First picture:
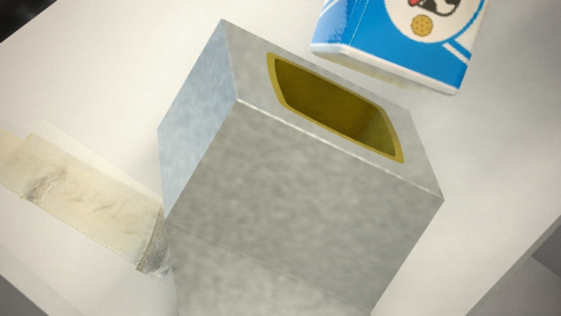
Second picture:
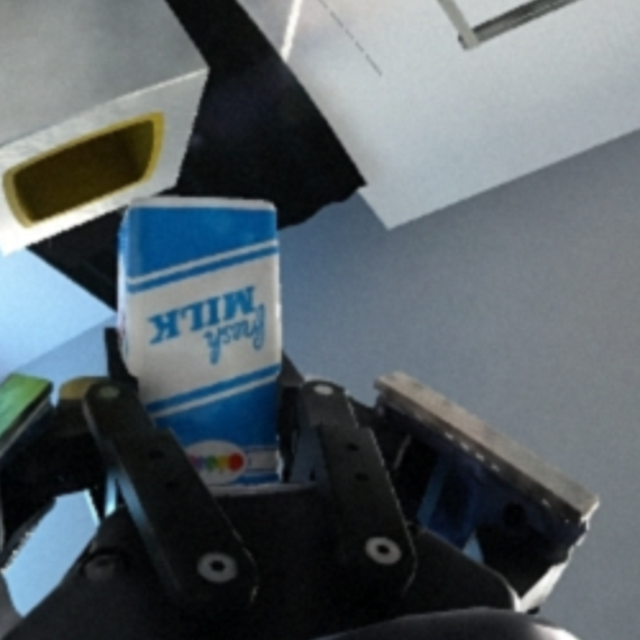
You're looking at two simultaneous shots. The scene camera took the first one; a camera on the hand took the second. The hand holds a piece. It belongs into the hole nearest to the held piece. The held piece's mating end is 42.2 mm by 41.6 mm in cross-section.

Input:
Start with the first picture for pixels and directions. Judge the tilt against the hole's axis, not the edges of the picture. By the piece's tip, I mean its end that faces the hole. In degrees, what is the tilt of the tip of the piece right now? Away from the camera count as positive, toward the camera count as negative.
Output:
-20°
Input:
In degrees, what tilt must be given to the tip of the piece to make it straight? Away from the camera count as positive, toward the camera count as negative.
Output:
+20°
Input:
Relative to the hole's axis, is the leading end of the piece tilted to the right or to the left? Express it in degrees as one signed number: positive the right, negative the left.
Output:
12
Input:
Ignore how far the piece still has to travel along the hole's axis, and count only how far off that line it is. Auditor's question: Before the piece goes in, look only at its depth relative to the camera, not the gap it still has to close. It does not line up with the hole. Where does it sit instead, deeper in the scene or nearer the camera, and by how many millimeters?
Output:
Nearer the camera, 21.1 mm
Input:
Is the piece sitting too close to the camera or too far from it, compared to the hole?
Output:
Too close
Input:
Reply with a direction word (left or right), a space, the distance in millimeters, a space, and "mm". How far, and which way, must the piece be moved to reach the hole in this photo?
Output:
left 7.1 mm
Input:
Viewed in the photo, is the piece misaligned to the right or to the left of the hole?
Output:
Right
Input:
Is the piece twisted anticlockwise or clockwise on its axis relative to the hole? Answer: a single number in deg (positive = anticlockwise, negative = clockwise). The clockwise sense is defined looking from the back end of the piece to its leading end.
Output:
-1
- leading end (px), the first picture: [380, 75]
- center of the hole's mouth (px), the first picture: [334, 106]
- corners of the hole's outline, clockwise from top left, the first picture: [270, 53], [380, 107], [400, 162], [283, 105]
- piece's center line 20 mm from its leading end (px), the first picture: [401, 13]
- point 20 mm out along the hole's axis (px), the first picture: [365, 55]
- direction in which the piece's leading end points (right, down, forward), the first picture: [-0.33, 0.94, -0.01]
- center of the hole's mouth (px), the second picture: [86, 175]
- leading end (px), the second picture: [190, 215]
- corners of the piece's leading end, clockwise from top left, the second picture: [129, 194], [276, 199], [236, 233], [118, 230]
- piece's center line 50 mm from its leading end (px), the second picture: [193, 393]
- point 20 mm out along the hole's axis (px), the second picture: [114, 235]
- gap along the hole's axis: 22.8 mm
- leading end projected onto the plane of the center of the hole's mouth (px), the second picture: [155, 149]
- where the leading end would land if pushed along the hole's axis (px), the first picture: [342, 135]
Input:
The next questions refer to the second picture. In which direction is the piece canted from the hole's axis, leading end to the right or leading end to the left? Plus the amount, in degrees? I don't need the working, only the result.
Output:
right, 24°
